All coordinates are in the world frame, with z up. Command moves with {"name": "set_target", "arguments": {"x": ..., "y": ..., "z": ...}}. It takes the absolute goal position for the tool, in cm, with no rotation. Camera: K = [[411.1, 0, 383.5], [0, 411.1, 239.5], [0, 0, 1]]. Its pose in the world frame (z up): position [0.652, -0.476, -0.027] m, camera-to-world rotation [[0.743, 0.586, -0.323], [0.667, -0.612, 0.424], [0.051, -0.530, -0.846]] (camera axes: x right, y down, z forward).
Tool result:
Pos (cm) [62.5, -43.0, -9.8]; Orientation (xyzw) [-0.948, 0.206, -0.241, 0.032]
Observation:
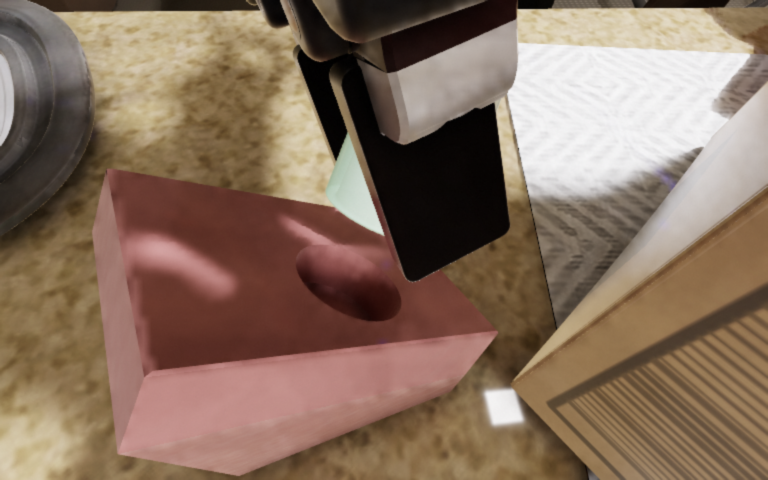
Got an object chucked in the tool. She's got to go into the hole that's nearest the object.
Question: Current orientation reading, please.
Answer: [-0.948, 0.206, -0.241, 0.032]

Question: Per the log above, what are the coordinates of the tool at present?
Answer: [62.5, -43.0, -9.8]

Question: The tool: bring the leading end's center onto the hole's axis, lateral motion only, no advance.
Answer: {"name": "set_target", "arguments": {"x": 62.6, "y": -42.9, "z": -9.9}}

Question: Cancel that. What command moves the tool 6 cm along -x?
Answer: {"name": "set_target", "arguments": {"x": 56.5, "y": -43.0, "z": -9.8}}
